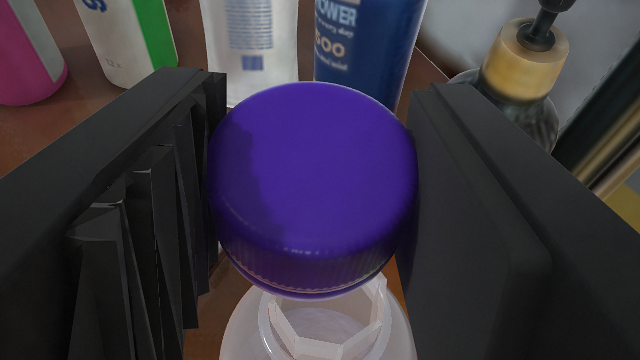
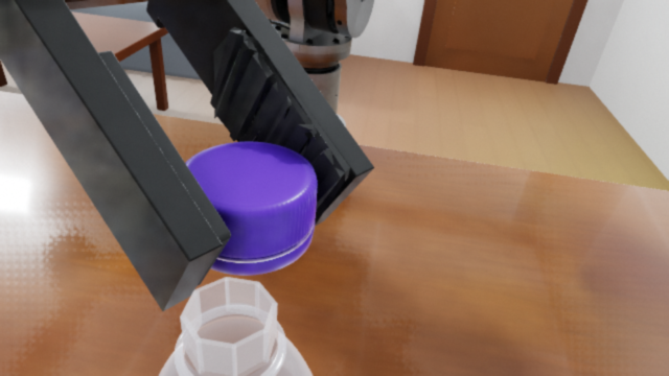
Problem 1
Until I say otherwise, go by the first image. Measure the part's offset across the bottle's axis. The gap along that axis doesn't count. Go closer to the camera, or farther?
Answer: Closer.

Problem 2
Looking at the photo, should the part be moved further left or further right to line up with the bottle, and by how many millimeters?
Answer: Further right, 4.8 mm

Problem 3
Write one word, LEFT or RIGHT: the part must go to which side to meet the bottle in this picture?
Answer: RIGHT

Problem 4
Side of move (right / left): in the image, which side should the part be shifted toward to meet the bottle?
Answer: Right
